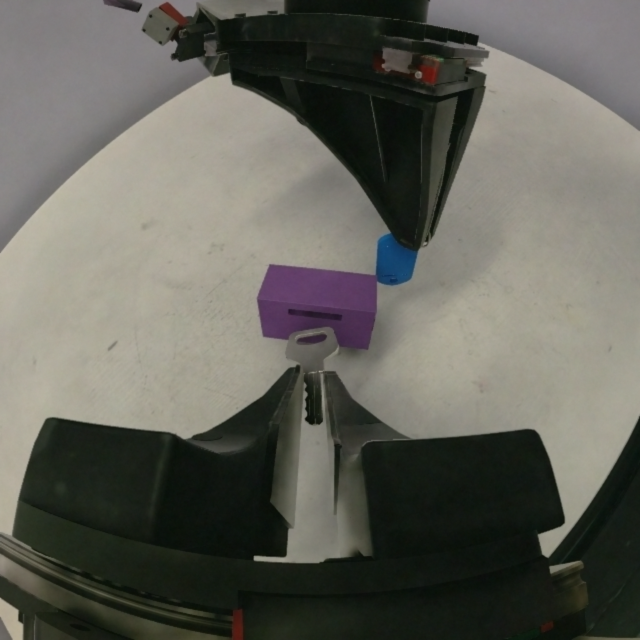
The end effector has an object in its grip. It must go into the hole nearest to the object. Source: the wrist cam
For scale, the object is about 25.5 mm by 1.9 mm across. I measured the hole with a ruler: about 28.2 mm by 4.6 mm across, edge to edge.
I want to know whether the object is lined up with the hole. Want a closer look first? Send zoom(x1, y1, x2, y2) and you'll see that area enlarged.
zoom(220, 250, 410, 440)
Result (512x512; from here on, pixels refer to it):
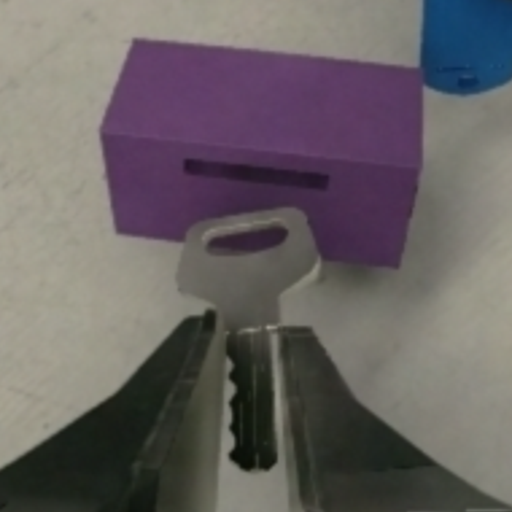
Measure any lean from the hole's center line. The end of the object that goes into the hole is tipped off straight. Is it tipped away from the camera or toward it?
away
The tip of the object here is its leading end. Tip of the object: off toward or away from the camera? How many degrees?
Away, 2.2°
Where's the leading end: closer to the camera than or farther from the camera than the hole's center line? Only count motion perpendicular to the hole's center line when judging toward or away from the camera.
Closer
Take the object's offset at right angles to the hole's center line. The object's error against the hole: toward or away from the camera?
Toward
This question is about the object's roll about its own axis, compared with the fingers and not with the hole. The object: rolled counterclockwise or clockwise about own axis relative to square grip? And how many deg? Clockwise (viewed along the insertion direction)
9.5° counterclockwise
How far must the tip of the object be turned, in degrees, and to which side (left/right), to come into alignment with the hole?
9.2 degrees, right
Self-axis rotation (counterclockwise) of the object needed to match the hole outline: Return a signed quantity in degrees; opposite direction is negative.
-12.8
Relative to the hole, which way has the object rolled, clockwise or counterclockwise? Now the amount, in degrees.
12.8° counterclockwise
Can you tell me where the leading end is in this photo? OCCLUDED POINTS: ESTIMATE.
[246, 216]
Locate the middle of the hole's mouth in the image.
[255, 174]
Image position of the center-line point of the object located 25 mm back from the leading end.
[248, 331]
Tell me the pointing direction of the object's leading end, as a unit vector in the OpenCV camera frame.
[-0.03, -0.74, 0.68]
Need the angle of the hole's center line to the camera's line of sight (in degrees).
47.9
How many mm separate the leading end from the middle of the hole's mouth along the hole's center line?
12 mm
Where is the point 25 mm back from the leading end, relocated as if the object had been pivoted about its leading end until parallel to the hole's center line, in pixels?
[223, 332]
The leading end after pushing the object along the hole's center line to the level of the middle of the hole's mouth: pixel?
[255, 167]
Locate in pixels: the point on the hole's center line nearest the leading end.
[246, 223]
